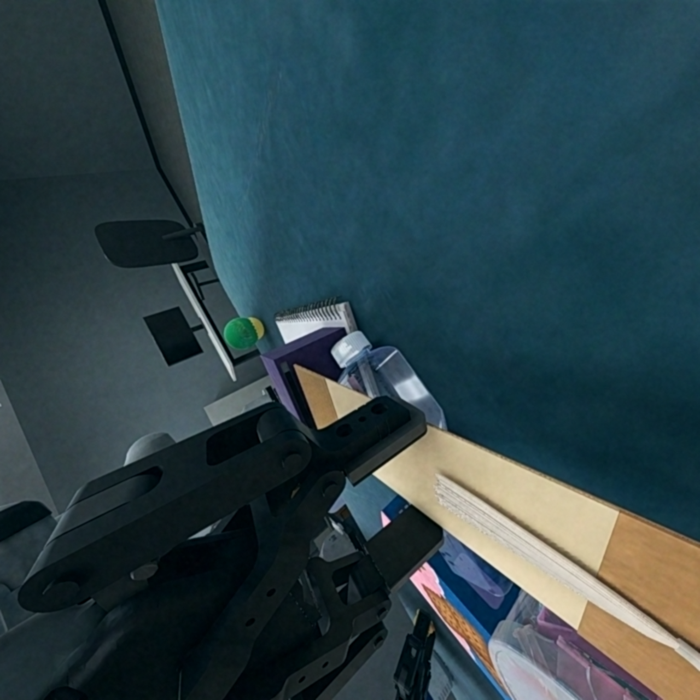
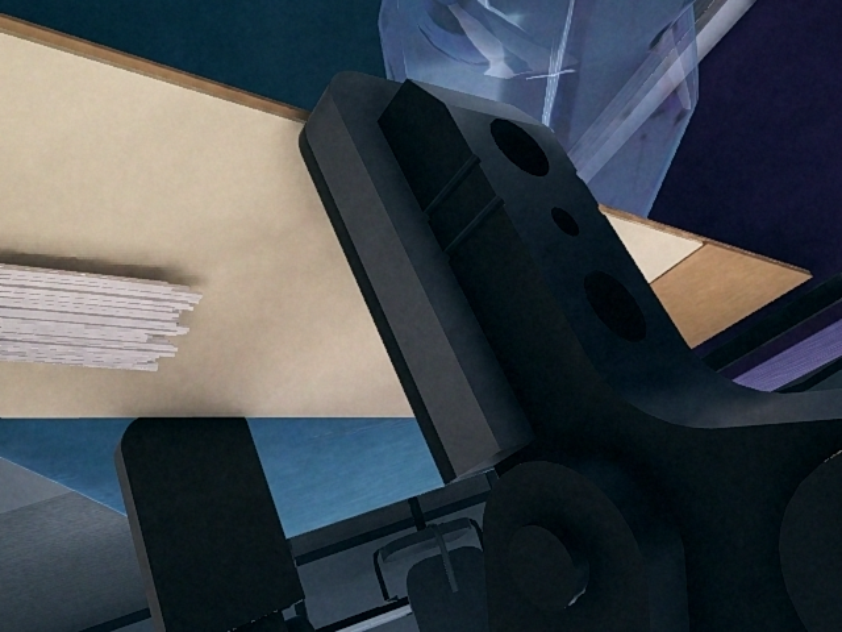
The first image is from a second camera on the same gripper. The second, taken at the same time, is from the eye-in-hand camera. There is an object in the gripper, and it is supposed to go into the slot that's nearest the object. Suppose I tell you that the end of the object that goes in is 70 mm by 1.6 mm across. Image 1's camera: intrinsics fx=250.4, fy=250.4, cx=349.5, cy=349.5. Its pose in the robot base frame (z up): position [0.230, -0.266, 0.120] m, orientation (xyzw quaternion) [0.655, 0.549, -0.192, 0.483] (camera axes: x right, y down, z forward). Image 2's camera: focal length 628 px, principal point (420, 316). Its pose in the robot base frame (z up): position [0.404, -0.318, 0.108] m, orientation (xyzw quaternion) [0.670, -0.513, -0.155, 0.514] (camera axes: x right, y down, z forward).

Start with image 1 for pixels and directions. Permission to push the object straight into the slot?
Not yet. Swing the object's back end 8° left and 7° toward the top of the picture, pivoting on its leading end. Move the object 10.0 mm toward the bottom of the picture. Then guide it straight in.
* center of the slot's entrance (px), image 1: (303, 410)
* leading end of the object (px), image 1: (308, 401)
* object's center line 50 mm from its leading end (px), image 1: (347, 426)
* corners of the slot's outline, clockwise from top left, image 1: (284, 373), (289, 370), (320, 443), (316, 446)
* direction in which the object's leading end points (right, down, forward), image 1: [-0.64, -0.18, 0.75]
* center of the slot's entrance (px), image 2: (739, 346)
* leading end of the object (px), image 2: (676, 355)
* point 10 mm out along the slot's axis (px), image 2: (714, 350)
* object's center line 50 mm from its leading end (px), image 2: (537, 338)
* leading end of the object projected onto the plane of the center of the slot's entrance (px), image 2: (702, 351)
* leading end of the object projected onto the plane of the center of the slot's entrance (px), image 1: (303, 398)

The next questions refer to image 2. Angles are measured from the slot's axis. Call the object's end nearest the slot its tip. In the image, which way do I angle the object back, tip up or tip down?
Tip up

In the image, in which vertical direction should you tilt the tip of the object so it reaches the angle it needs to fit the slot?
Up
